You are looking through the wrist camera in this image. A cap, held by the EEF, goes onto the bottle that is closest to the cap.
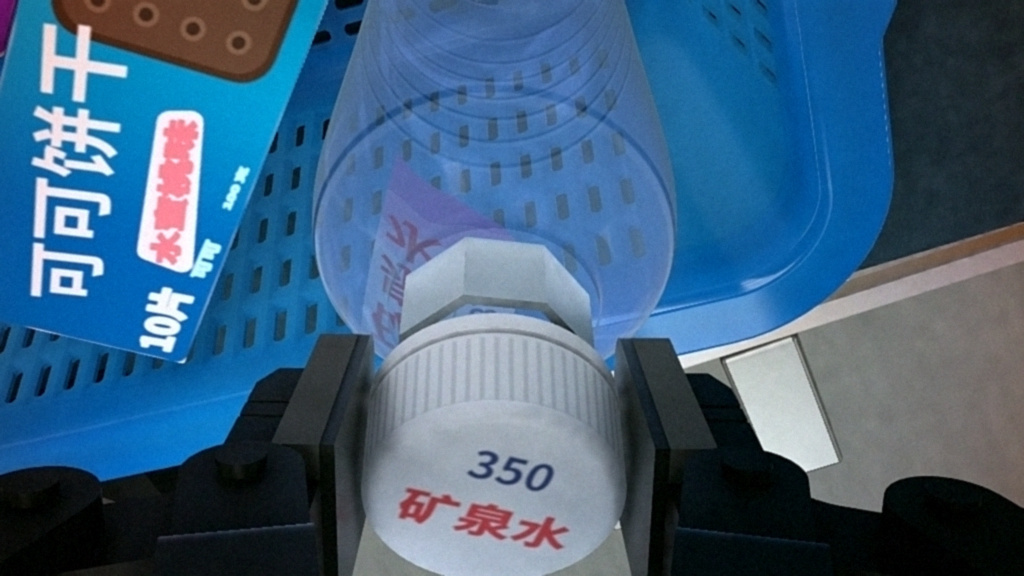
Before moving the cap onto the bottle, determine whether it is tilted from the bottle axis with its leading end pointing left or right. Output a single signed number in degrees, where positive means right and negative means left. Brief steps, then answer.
Leading end at (494, 406)
10 mm back along its center line: (494, 462)
If it were straight, that would be at (493, 459)
The difference has a component of 0.3 px right
At about 7.95 px/mm, that's 0.3 / 7.95 = 0.0 mm
Its rear end leans asin(0.0 / 10) = 0° that way
Answer: 0
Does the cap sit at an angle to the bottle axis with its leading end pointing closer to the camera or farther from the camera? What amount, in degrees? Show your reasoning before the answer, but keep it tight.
If it were straight, the cap would be seen about 42° from end-on
It's seen about 45° from end-on
Its rear end leans 45 - 42 = 3° farther from the camera, so its leading end points closer to the camera
Answer: 3° closer
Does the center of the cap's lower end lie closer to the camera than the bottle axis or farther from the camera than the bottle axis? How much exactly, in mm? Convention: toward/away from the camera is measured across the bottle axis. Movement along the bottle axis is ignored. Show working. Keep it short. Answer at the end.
Leading end at (494, 406), bottle at (493, 376)
Gap along the axis ≈ 2.2 mm
Pushed straight on, it lands at (494, 395)
Its miss has a component of 18.9 px farther from the camera
Scale that way ≈ 5.72 px/mm
Offset = 18.9 / 5.72 = 3.3 mm
Answer: 3.3 mm farther
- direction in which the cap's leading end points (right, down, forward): [-0.01, -0.63, 0.77]
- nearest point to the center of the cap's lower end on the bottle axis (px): (493, 387)
